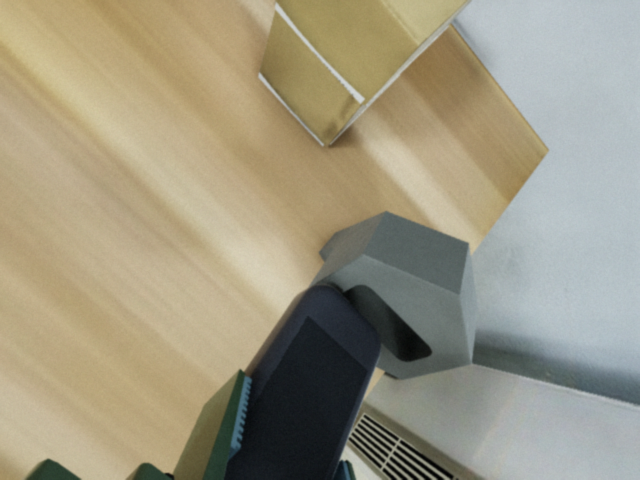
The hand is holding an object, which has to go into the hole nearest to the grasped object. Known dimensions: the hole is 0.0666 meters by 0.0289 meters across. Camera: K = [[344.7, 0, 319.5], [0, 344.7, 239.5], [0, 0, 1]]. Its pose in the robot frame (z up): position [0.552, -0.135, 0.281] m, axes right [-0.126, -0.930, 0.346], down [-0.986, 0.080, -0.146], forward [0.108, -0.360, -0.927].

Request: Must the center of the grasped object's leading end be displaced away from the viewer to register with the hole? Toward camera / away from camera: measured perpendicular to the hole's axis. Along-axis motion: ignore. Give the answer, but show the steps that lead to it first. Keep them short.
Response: Leading end at (345, 309), hole at (384, 325)
Gap along the axis ≈ 3.6 mm
Pushed straight in, it lands at (347, 305)
Its miss has a component of 2.0 px toward the viewer
Scale that way ≈ 1.0 px/mm
Offset = 2.0 / 1.0 = 2.0 mm
Answer: Yes
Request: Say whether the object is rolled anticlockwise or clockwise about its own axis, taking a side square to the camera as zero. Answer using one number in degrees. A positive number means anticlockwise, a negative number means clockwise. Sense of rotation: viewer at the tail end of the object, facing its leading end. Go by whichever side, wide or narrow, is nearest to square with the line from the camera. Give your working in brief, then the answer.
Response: Across its leading end, its midline runs from (322, 286) to (368, 331)
Square to the camera, that would run from (316, 293) to (376, 326)
So it's rolled about 25° clockwise
Answer: -25
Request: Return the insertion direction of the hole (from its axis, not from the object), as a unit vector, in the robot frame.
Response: [0.58, -0.69, -0.44]
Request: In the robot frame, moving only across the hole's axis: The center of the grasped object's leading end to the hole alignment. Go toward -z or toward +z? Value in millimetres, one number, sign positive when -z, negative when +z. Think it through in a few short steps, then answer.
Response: Move to the right ≈ 26.1 mm, along [-0.52, -0.73, 0.44]
Move away from the viewer ≈ 2.0 mm, along [-0.63, -0.02, -0.78]
z: 26.1 × 0.44 + 2.0 × -0.78 = 9.9 mm
Answer: -9.9
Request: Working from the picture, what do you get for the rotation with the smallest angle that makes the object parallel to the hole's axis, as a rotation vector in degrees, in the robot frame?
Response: [3, 3, -1]
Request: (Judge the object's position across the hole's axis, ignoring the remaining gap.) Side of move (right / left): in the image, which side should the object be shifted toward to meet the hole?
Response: Right
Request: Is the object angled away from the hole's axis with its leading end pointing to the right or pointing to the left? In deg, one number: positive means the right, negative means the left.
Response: 1
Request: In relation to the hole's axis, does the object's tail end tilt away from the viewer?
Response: Yes
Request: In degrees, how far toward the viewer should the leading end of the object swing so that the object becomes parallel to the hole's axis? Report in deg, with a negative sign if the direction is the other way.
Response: -4
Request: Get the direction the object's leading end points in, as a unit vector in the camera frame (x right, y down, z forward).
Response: [0.44, -0.61, 0.67]
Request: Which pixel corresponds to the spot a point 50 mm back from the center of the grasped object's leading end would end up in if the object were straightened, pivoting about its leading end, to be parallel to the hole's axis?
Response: (312, 375)
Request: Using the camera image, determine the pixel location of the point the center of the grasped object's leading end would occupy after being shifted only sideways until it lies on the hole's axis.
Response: (383, 329)
